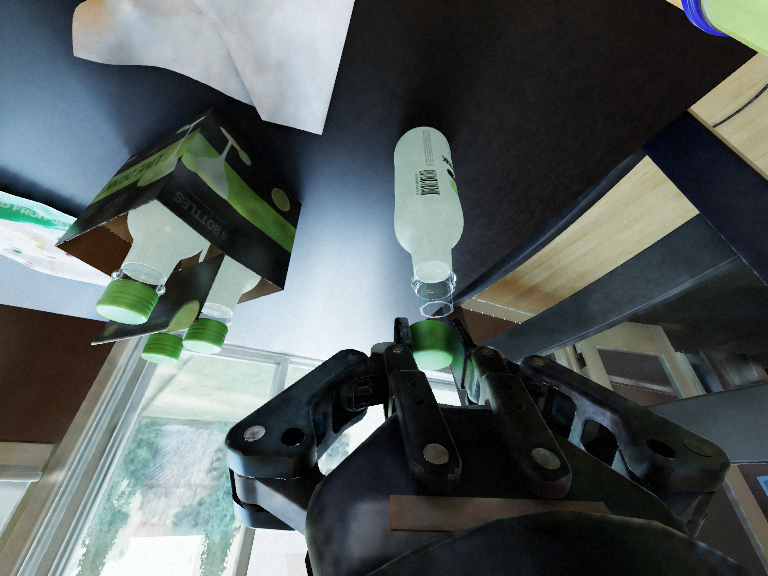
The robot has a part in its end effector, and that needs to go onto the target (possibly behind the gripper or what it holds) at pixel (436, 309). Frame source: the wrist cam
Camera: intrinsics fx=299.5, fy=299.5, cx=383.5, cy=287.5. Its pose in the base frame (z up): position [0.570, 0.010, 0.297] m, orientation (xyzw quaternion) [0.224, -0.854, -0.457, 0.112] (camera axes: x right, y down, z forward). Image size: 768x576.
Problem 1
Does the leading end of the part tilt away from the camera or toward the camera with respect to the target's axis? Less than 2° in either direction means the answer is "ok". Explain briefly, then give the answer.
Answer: If it were straight, the part would be seen about 65° from end-on
It's seen about 59° from end-on
Its back end leans 65 - 59 = 6° toward the camera, so its leading end points away from the camera
=> Away
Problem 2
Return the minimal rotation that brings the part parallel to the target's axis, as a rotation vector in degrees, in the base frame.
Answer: [-5, -3, 0]
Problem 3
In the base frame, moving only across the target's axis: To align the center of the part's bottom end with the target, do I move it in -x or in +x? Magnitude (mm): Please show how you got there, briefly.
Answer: Move right ≈ 6.2 mm, along [-0.78, -0.63, 0.00]
Move away from the camera ≈ 0.1 mm, along [-0.63, 0.78, 0.00]
x: 6.2 × -0.78 + 0.1 × -0.63 = -4.9 mm
=> 4.9 mm -x
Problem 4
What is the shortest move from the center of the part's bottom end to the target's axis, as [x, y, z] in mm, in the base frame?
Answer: [-4.9, -3.8, 0.0]
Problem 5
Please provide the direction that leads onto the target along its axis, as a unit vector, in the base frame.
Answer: [0.00, 0.00, -1.00]
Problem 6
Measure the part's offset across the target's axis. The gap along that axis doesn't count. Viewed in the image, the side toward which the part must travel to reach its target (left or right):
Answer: Right
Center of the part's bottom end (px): (427, 331)
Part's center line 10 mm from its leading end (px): (428, 347)
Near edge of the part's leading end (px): (426, 319)
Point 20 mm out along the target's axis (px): (439, 341)
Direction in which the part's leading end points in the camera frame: [0.02, -0.77, 0.64]
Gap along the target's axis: 13.9 mm
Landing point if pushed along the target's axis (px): (426, 310)
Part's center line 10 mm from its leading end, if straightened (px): (428, 348)
